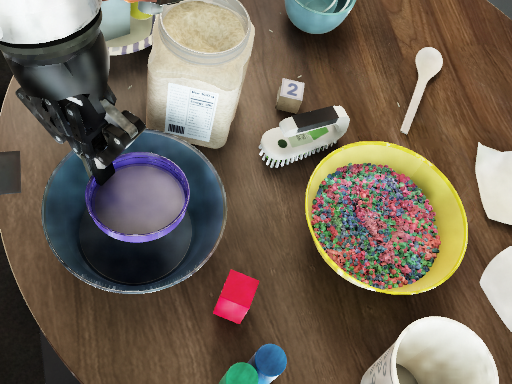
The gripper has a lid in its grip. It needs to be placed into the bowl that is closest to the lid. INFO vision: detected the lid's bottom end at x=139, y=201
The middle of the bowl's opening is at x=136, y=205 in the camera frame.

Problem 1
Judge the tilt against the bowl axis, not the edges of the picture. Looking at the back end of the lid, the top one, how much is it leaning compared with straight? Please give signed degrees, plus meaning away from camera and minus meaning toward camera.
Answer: +7°

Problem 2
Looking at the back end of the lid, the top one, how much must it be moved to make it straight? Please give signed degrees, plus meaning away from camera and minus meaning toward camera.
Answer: -7°

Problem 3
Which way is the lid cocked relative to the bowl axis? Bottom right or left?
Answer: right
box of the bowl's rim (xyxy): [44, 131, 222, 289]
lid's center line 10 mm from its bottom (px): x=138, y=195
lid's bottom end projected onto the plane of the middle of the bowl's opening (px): x=139, y=205
